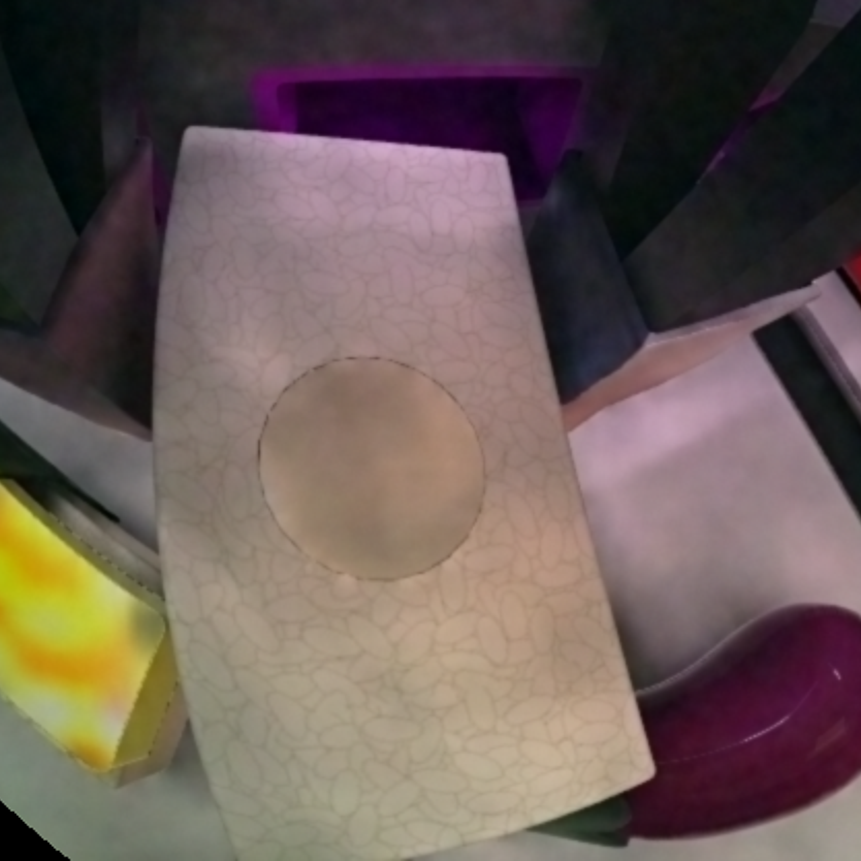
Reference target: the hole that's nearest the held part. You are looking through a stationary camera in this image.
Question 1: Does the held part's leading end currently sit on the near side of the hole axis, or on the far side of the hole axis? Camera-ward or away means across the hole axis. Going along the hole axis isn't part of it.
Near side
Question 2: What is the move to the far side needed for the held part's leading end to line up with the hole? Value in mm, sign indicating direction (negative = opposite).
4
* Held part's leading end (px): (339, 190)
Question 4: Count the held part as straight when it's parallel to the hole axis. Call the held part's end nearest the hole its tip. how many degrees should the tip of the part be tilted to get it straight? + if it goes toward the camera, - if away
-8.3°
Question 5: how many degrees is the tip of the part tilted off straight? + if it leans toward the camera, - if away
+8.3°
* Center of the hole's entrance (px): (428, 148)
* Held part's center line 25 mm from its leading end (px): (348, 385)
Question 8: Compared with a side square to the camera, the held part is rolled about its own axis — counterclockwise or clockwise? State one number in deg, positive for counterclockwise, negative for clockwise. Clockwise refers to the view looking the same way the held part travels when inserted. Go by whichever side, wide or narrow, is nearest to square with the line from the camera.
-7.2
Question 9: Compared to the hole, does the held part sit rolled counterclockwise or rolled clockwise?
Clockwise
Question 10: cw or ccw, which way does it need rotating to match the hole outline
ccw
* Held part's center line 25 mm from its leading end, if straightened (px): (355, 372)
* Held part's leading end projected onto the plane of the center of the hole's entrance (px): (337, 140)
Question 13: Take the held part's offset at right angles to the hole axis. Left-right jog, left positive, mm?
-13 mm
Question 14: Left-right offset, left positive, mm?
13 mm
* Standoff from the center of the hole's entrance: 9 mm
